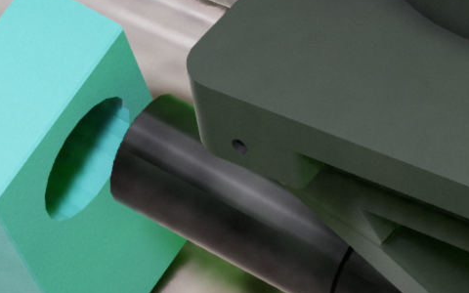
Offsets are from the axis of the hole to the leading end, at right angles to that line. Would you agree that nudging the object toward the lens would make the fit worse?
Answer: Yes
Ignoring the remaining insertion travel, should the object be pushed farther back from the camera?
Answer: Yes.
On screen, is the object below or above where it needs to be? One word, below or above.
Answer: above
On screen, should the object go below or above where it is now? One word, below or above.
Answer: below
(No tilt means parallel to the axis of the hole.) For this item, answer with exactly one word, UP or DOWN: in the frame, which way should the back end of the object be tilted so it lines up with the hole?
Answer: DOWN
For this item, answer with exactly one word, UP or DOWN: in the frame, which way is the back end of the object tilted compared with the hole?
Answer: UP
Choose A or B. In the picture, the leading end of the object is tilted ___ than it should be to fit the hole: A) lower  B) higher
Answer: A
